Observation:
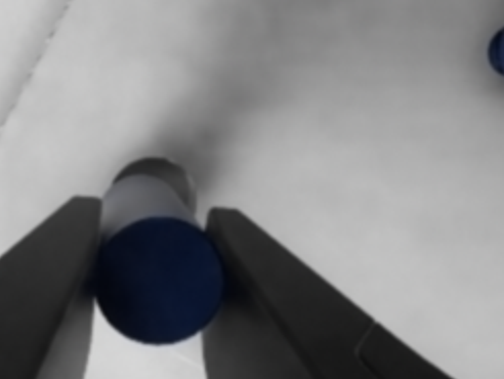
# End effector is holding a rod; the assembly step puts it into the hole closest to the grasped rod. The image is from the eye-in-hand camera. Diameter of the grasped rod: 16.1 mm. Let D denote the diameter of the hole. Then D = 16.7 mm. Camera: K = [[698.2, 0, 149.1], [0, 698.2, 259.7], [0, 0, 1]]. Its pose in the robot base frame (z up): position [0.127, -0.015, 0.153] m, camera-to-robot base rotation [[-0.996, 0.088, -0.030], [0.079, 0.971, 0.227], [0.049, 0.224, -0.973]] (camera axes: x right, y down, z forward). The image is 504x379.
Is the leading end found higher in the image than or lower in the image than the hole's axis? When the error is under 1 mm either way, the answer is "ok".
lower
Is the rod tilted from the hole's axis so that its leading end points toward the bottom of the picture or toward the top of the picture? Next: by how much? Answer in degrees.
0 degrees
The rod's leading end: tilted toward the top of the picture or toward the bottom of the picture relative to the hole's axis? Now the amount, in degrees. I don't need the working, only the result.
0 degrees
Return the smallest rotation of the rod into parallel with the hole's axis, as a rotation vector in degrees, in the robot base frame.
[0, 1, 0]
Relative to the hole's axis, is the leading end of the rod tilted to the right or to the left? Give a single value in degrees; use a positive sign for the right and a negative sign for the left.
-1
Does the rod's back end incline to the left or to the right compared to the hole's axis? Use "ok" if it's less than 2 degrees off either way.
ok
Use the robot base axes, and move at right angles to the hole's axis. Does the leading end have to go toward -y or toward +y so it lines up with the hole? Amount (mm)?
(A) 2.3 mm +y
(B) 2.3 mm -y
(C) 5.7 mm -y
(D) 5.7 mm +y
B
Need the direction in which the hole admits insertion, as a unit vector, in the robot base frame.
[0.00, 0.00, -1.00]
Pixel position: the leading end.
(140, 217)
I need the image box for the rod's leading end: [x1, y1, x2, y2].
[97, 174, 182, 258]
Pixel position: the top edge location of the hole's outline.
(153, 157)
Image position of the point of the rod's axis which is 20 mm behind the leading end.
(146, 237)
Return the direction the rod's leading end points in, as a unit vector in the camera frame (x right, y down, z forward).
[-0.06, -0.22, 0.97]
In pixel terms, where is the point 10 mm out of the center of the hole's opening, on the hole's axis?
(156, 209)
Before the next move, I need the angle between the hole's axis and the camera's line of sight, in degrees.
9
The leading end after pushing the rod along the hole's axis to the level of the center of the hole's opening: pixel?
(139, 214)
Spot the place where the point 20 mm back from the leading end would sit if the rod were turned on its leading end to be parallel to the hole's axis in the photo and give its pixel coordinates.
(144, 237)
